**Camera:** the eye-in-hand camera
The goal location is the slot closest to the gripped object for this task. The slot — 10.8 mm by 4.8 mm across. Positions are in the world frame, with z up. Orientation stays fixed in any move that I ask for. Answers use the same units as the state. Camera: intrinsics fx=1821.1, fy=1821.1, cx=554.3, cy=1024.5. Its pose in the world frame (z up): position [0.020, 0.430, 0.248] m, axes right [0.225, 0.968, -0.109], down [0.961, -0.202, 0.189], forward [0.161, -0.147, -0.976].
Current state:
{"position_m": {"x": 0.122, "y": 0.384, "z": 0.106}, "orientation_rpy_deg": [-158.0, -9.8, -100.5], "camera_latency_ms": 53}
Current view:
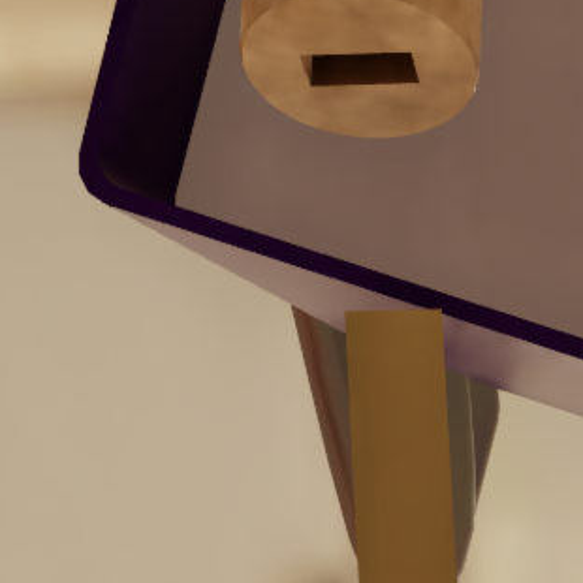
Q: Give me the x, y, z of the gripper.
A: {"x": 0.122, "y": 0.384, "z": 0.106}
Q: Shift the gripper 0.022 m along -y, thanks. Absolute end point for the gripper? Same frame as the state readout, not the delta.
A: {"x": 0.122, "y": 0.362, "z": 0.106}
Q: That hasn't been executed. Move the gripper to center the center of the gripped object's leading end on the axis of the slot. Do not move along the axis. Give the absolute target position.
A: {"x": 0.121, "y": 0.379, "z": 0.105}
